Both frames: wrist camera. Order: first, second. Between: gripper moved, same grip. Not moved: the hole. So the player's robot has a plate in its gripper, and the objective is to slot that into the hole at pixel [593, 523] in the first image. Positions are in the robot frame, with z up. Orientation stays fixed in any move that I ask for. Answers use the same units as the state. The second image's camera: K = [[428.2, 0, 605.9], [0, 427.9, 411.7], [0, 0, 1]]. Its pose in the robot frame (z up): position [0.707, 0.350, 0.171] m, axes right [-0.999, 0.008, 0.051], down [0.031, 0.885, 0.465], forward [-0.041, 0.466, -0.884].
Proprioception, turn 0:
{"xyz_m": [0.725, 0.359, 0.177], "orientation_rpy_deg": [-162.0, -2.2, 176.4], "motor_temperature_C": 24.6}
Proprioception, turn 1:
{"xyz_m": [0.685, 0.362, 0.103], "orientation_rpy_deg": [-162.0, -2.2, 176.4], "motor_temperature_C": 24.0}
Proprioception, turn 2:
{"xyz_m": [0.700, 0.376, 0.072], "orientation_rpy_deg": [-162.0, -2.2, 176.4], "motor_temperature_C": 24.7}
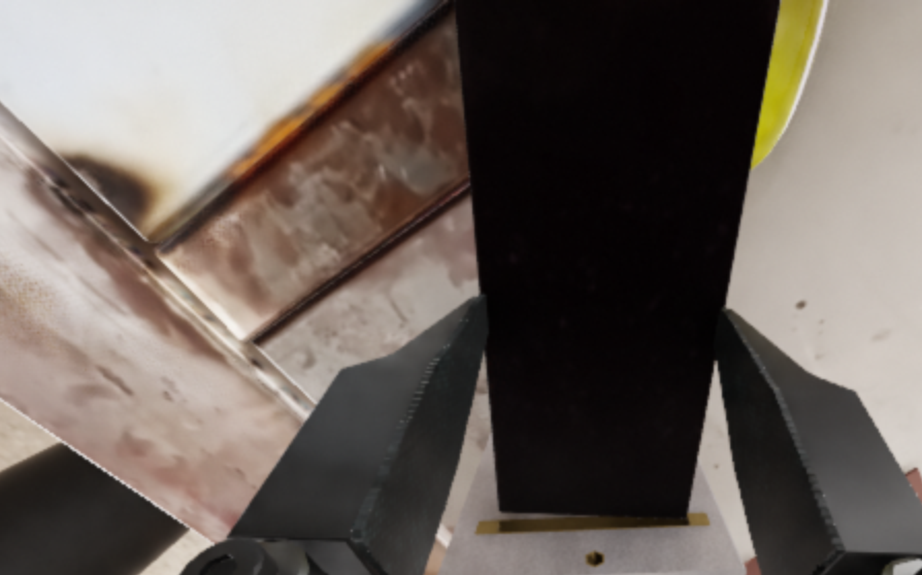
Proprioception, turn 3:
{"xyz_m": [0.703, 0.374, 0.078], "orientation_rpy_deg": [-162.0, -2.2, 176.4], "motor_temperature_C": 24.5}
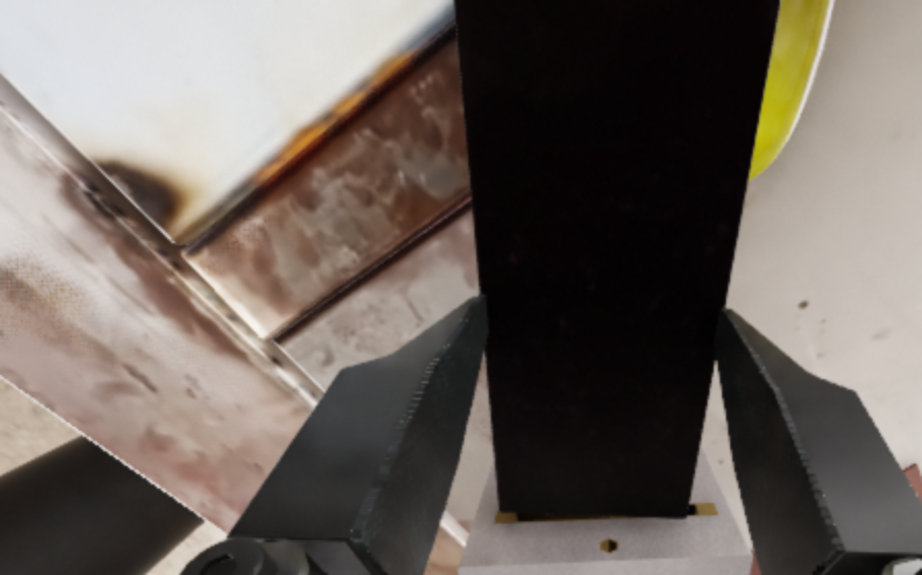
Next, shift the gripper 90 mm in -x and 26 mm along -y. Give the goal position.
[0.613, 0.348, 0.078]
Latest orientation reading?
[-162.0, -2.2, 176.4]
